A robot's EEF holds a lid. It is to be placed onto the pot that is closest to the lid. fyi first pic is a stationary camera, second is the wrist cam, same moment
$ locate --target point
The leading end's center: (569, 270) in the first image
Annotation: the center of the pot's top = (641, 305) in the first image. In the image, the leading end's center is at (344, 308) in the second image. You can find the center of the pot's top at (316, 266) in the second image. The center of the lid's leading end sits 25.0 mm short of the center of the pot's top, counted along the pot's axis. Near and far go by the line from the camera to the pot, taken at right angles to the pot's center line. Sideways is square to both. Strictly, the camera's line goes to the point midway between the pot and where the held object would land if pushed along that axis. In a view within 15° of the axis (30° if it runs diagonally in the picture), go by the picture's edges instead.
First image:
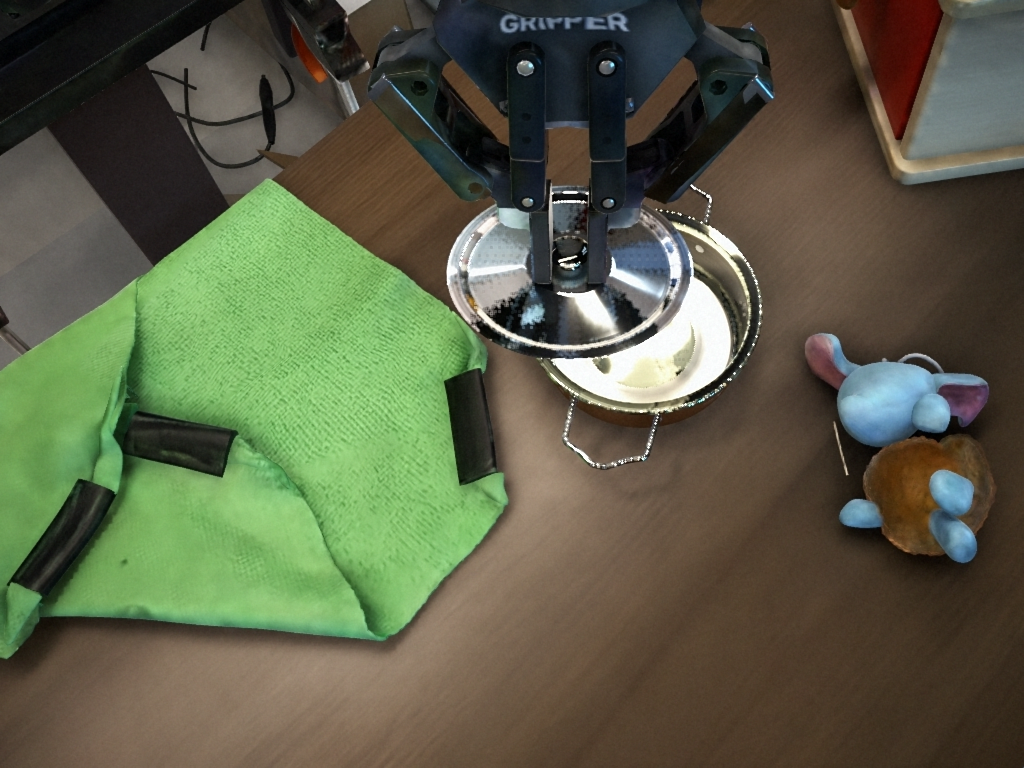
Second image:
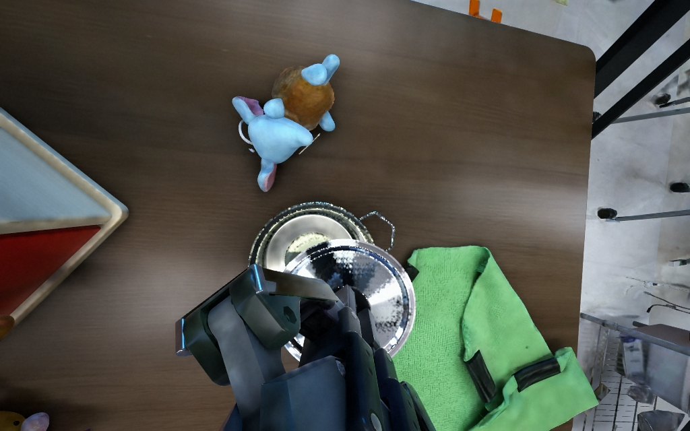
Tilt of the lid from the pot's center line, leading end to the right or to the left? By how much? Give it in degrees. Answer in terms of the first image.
left, 3 degrees
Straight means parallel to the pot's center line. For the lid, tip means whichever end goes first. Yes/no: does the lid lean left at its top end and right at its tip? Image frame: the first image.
no
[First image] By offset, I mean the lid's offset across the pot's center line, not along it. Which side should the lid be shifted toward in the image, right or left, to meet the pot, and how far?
Right, 29.1 mm
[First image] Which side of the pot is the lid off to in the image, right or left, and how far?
Left, 29.1 mm
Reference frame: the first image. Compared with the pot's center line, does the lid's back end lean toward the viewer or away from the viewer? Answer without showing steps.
away
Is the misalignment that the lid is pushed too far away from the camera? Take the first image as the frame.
Yes
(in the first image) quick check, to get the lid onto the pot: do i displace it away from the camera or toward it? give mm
toward the camera, 3.2 mm
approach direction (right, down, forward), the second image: [-0.22, -0.01, 0.98]
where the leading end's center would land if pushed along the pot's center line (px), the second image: (337, 296)
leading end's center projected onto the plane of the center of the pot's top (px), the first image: (572, 301)
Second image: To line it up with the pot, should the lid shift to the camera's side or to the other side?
the camera's side
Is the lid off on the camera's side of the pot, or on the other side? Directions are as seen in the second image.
the other side
